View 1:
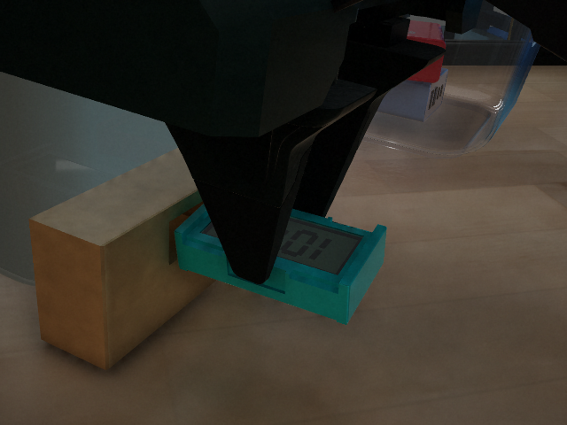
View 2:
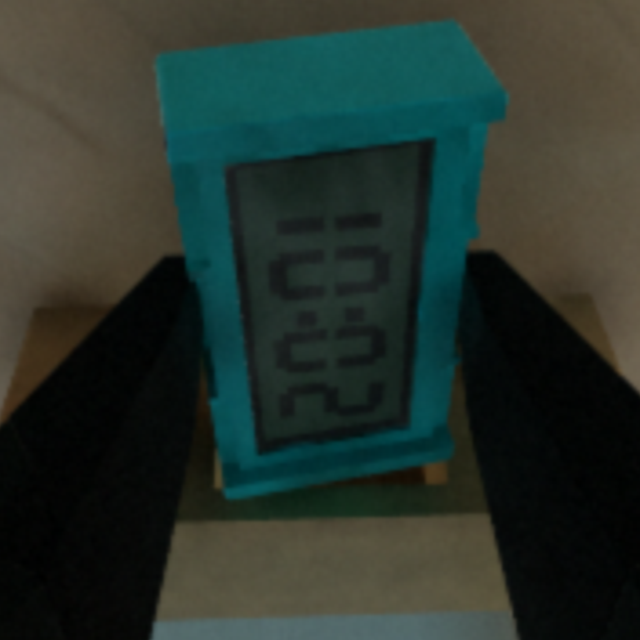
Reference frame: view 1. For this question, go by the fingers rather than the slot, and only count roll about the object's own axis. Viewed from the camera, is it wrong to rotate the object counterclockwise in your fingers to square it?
Yes

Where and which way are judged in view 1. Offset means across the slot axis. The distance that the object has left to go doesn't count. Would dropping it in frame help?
Yes

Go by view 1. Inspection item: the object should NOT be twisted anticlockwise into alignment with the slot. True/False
True

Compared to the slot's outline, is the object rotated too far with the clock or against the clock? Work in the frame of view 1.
against

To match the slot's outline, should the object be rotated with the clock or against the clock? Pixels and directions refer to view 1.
with

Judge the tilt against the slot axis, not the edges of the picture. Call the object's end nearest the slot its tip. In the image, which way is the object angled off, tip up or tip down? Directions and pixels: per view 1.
Tip down
